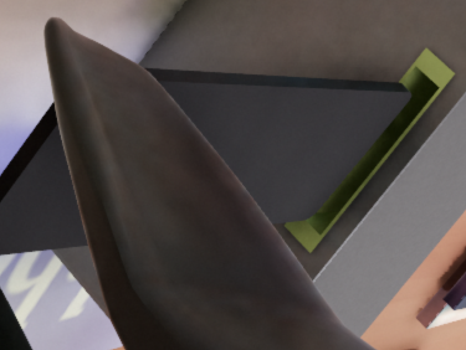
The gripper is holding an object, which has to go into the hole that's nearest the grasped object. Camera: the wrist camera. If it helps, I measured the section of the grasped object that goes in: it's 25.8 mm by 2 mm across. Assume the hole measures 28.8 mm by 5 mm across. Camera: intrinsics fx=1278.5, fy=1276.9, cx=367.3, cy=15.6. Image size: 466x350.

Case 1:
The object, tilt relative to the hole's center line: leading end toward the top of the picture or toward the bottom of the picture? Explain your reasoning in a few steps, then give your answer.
Leading end at (359, 152)
50 mm back along its center line: (129, 160)
If it were straight, that would be at (169, 132)
The difference has a component of 32.1 px toward the bottom of the picture
At about 8.97 px/mm, that's 32.1 / 8.97 = 3.6 mm
Its back end leans asin(3.6 / 50) = 4° that way, so its leading end points toward the top of the picture
Final answer: Up

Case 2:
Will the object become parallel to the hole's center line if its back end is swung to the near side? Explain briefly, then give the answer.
Leading end at (359, 152)
50 mm back along its center line: (129, 160)
If it were straight, that would be at (169, 132)
The difference has a component of 38.7 px to the far side
At about 7.46 px/mm, that's 38.7 / 7.46 = 5.2 mm
Its back end leans asin(5.2 / 50) = 6° that way, so its leading end points to the near side
Final answer: Yes

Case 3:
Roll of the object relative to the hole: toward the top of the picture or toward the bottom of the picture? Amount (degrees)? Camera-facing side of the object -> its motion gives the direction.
Down, 3°

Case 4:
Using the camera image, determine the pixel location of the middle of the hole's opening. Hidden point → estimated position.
(367, 151)

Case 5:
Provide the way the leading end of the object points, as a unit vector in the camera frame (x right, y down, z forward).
[0.51, 0.07, 0.86]

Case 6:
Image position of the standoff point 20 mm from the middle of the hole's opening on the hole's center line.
(305, 144)

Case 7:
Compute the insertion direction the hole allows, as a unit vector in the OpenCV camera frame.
[0.42, 0.14, 0.90]

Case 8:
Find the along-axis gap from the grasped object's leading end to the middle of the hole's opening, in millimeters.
2.7 mm

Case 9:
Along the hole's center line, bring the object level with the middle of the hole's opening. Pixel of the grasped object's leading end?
(366, 152)
